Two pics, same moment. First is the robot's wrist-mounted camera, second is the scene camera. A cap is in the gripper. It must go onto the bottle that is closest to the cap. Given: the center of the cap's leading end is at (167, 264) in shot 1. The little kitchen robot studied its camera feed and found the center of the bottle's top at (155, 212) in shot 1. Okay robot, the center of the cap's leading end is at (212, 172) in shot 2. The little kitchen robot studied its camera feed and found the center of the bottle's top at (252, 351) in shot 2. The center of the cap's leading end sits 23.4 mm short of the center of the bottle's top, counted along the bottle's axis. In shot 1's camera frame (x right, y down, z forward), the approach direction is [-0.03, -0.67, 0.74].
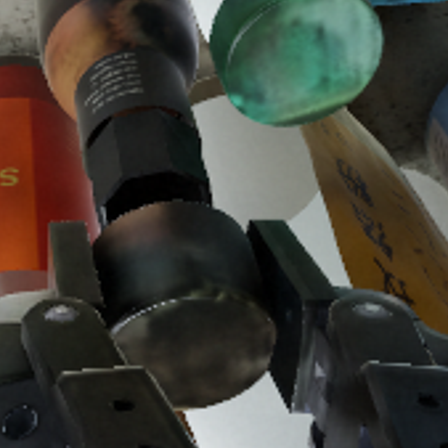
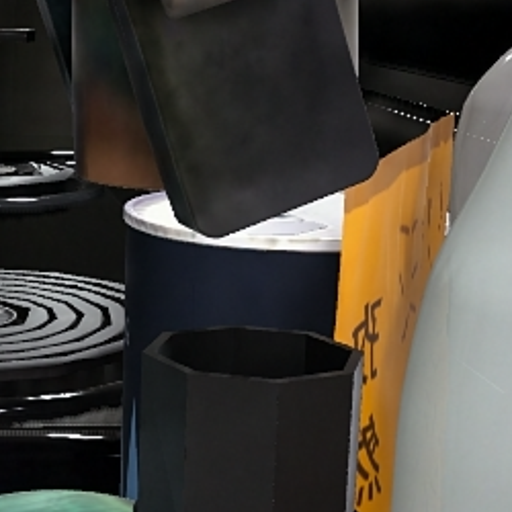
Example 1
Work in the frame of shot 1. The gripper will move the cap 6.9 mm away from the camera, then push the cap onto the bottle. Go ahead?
Yes. It's already straight, so go ahead.
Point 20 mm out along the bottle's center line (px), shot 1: (168, 275)
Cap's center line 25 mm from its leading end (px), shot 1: (187, 359)
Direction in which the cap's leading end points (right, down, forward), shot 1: [-0.02, -0.65, 0.76]
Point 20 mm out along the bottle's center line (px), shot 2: (259, 196)
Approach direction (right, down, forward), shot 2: [0.00, 0.98, 0.21]
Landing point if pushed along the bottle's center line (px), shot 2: (205, 357)
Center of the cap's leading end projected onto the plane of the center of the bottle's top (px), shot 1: (151, 190)
